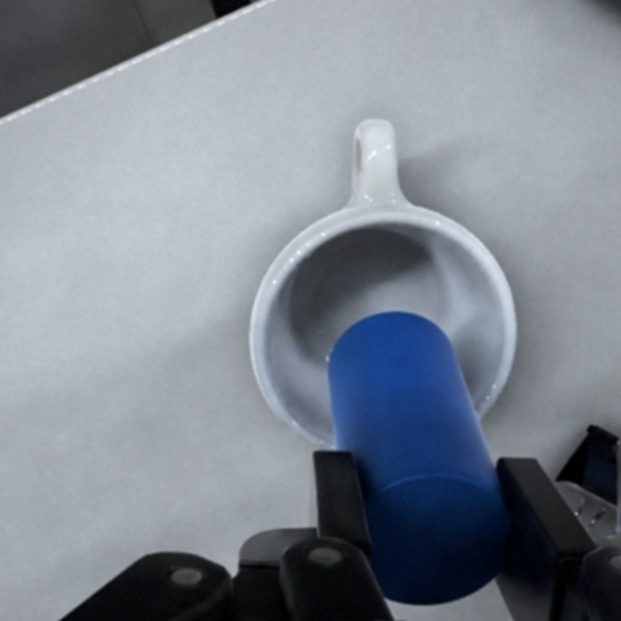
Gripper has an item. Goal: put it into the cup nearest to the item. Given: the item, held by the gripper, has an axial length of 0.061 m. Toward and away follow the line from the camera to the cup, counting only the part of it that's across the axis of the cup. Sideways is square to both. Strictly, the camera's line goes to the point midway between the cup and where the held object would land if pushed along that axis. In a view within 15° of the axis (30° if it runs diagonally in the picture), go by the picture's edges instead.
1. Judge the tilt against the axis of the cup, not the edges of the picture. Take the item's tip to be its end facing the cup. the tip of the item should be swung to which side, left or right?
left
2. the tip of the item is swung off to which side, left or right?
right
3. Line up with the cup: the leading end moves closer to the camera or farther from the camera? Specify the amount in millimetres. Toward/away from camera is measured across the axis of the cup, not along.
4 mm closer
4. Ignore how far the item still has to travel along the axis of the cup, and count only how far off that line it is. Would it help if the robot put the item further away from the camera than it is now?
No
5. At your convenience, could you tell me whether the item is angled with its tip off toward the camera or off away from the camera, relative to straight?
Toward
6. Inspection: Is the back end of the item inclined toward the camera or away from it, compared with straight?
The back end is inclined 10° away from the camera.
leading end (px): (391,367)
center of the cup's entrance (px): (386,344)
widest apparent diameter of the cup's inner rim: 243 px
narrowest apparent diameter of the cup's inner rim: 226 px
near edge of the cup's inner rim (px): (333,237)
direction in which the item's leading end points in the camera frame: [-0.01, -0.49, 0.87]
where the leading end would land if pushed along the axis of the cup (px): (387,360)
